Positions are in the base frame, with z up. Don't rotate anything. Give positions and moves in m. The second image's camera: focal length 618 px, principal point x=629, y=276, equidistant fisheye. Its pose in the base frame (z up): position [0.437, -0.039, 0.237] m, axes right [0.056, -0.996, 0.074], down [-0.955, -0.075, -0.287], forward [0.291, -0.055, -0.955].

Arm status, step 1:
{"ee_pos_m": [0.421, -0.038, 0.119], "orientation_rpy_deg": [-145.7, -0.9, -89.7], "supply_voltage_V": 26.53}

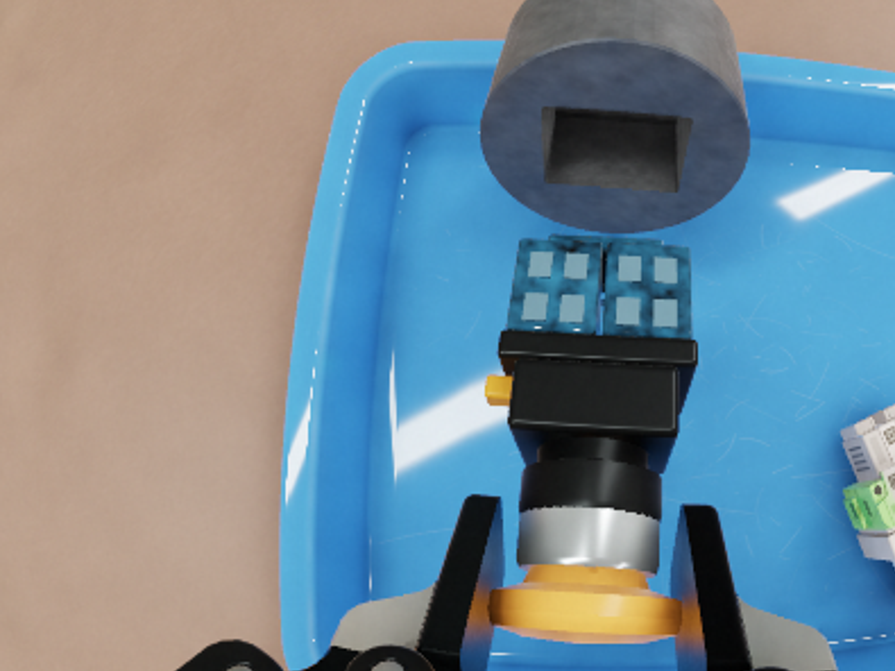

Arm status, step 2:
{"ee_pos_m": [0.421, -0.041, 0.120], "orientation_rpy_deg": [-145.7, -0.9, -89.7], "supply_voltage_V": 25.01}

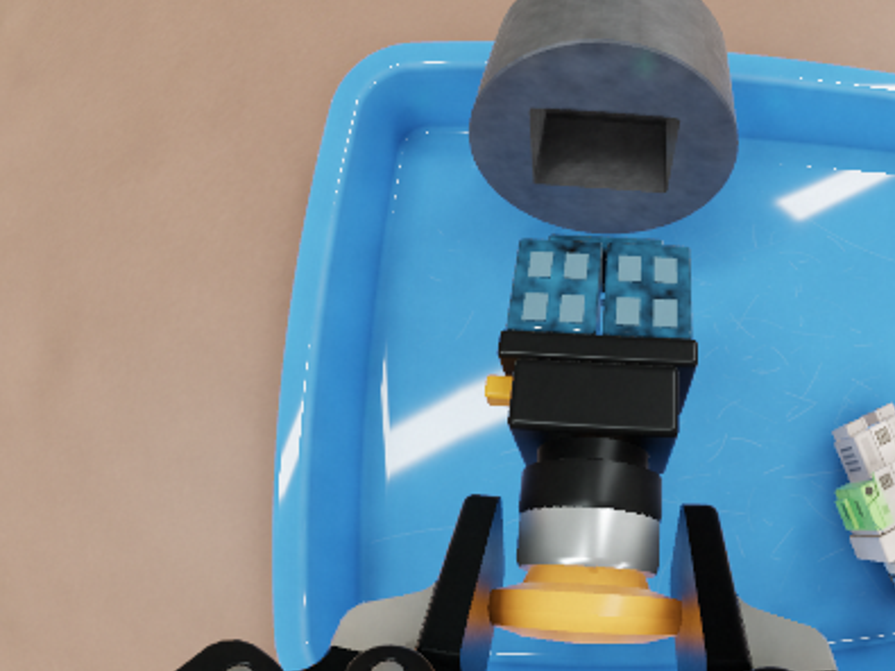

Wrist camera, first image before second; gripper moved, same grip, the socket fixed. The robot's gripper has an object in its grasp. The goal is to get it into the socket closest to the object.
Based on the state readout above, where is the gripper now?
[0.421, -0.041, 0.120]

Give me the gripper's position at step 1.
[0.421, -0.038, 0.119]

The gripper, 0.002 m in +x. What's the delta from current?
[0.002, 0.000, 0.000]
